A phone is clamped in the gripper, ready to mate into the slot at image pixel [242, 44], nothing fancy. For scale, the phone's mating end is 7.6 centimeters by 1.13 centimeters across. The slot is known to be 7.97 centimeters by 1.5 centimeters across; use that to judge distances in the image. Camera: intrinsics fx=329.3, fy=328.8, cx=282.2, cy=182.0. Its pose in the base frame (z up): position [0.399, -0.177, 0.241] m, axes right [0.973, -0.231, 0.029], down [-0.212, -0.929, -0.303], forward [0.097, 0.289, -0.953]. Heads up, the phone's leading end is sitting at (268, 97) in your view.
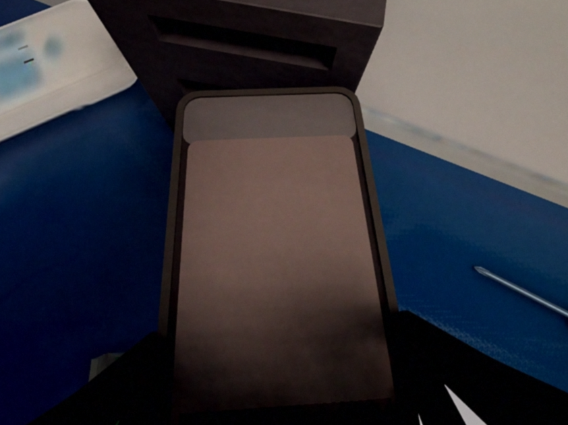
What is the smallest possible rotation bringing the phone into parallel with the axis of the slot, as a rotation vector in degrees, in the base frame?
[6, -3, -14]

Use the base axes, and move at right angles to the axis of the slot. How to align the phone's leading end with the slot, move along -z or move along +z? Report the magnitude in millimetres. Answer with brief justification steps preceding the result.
Move right ≈ -16.3 mm, along [0.90, -0.40, -0.20]
Move farther from the camera ≈ -6.0 mm, along [-0.18, 0.08, -0.98]
z: -16.3 × -0.2 + -6.0 × -0.98 = 9.1 mm
So: 9.1 mm +z

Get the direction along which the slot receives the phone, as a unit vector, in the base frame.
[0.40, 0.91, 0.00]

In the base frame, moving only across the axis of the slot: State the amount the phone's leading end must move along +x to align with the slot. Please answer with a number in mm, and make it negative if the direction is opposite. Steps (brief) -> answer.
Move right ≈ -16.3 mm, along [0.90, -0.40, -0.20]
Move farther from the camera ≈ -6.0 mm, along [-0.18, 0.08, -0.98]
x: -16.3 × 0.9 + -6.0 × -0.18 = -13.6 mm
So: -13.6

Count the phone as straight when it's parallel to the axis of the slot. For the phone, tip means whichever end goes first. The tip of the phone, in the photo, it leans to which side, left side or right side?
left

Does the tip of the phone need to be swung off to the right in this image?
Yes.

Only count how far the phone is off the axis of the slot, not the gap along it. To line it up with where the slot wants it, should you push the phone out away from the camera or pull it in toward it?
Pull in

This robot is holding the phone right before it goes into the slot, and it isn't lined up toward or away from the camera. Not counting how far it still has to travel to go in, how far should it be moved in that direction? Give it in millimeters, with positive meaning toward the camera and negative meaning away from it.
+6.0 mm

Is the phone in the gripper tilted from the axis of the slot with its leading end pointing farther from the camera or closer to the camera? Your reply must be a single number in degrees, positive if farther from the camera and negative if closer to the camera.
9

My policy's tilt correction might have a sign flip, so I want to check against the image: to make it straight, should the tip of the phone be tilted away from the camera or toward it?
The tip should be tilted toward the camera.
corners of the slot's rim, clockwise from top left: (146, 14), (337, 47), (330, 70), (158, 40)
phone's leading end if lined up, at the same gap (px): (233, 78)
